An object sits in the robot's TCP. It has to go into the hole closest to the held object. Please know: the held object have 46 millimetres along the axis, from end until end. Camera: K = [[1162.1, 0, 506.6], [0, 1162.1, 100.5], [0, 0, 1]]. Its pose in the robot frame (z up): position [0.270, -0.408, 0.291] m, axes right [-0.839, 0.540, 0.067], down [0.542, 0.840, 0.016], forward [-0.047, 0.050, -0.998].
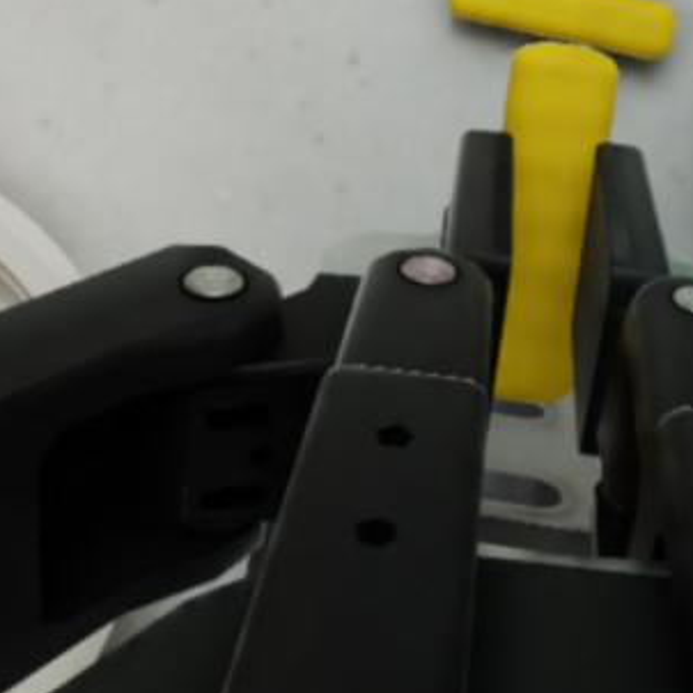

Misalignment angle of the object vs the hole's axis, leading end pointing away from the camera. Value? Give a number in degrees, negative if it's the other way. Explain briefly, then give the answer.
If it were straight, the object would be seen about 76° from end-on
It's seen about 72° from end-on
Its back end leans 76 - 72 = 4° closer to the camera, so its leading end points farther from the camera
Final answer: 4
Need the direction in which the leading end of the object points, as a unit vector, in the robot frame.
[0.64, 0.76, -0.06]
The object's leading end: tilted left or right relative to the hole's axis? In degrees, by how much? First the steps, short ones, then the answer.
Leading end at [519, 397]
30 mm back along its center line: [551, 167]
If it were straight, that would be at [560, 167]
The difference has a component of 8.1 px left
At about 7.87 px/mm, that's 8.1 / 7.87 = 1.0 mm
Its back end leans asin(1.0 / 30) = 2° that way, so its leading end points right
Final answer: 2° right
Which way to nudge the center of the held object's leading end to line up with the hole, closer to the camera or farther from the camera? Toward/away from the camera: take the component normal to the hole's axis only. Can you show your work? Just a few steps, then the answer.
Leading end at [519, 397], hole at [503, 487]
Gap along the axis ≈ 13.0 mm
Pushed straight in, it lands at [502, 497]
Its miss has a component of 9.9 px closer to the camera
Scale that way ≈ 2.59 px/mm
Offset = 9.9 / 2.59 = 3.8 mm
Final answer: Farther
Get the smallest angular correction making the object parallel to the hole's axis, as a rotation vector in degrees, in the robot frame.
[3, -2, -2]
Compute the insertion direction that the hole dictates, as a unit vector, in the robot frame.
[0.68, 0.74, 0.00]
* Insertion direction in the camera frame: [-0.17, 0.99, 0.00]
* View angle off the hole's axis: 72°
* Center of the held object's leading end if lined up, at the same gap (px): [520, 390]
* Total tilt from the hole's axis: 4°
